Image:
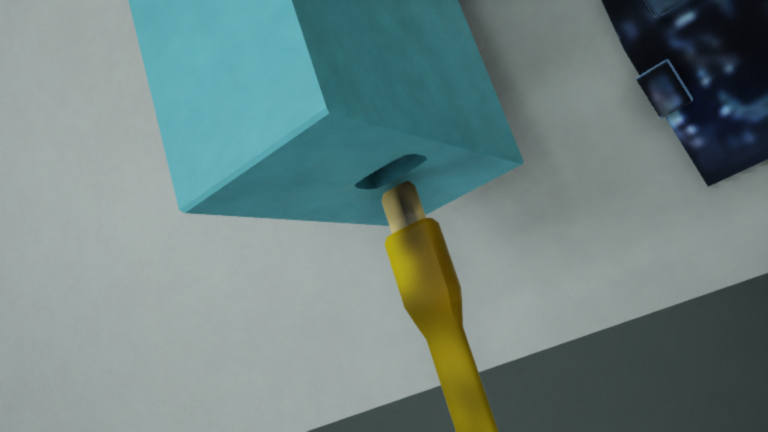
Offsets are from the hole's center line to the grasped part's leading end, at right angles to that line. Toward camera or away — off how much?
4.8 mm away from the camera.

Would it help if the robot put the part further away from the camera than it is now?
No

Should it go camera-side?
Yes.
